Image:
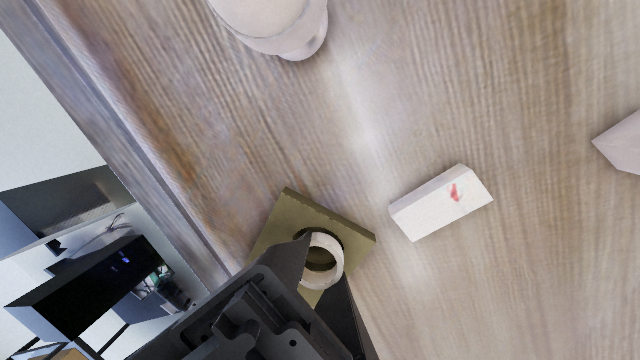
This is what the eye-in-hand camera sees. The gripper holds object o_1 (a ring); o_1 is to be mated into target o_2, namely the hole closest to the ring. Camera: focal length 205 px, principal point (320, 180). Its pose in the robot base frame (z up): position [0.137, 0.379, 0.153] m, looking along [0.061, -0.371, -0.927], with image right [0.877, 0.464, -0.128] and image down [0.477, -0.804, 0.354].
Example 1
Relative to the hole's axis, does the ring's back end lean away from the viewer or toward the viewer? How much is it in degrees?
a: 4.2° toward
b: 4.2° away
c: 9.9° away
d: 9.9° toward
d

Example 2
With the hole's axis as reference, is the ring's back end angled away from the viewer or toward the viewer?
Toward

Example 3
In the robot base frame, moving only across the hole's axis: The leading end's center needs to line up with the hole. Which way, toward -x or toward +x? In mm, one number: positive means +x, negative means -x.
-2.6

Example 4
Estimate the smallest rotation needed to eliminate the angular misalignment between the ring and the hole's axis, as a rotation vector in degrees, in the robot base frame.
[9, 4, 0]

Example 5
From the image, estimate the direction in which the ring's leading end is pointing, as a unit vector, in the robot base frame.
[0.07, -0.16, -0.98]

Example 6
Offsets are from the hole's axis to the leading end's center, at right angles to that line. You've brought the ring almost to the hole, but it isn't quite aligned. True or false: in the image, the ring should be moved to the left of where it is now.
True

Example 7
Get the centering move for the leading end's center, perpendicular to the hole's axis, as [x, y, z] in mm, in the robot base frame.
[-2.6, 0.6, 0.0]

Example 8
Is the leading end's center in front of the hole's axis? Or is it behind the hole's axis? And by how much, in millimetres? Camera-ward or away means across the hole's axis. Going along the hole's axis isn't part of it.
Behind, 1.4 mm

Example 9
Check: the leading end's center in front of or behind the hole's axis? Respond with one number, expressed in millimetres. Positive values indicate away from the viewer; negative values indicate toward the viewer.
1.4

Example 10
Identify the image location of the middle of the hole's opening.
(316, 250)

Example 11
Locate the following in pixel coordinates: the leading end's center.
(318, 255)

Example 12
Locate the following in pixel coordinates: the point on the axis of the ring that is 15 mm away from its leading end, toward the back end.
(315, 265)

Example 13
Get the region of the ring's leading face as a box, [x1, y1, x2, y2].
[293, 231, 343, 277]

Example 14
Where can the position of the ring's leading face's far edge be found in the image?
(313, 276)

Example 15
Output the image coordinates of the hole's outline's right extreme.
(343, 256)

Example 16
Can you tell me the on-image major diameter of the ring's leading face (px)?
50 px

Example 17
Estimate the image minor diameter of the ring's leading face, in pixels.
44 px

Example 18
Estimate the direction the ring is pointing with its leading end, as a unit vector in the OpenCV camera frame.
[0.12, -0.19, 0.98]

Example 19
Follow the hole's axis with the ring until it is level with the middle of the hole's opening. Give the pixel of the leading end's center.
(319, 251)

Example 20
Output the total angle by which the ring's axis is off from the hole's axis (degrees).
10.0°
